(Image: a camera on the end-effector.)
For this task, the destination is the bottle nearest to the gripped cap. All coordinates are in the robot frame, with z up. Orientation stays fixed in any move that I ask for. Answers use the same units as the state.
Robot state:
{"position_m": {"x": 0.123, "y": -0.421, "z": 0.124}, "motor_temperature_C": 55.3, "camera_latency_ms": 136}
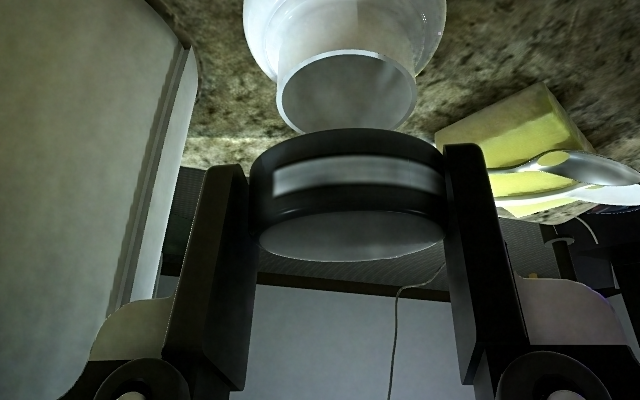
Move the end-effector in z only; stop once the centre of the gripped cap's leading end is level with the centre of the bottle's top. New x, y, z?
{"x": 0.123, "y": -0.421, "z": 0.106}

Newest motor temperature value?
55.3 C
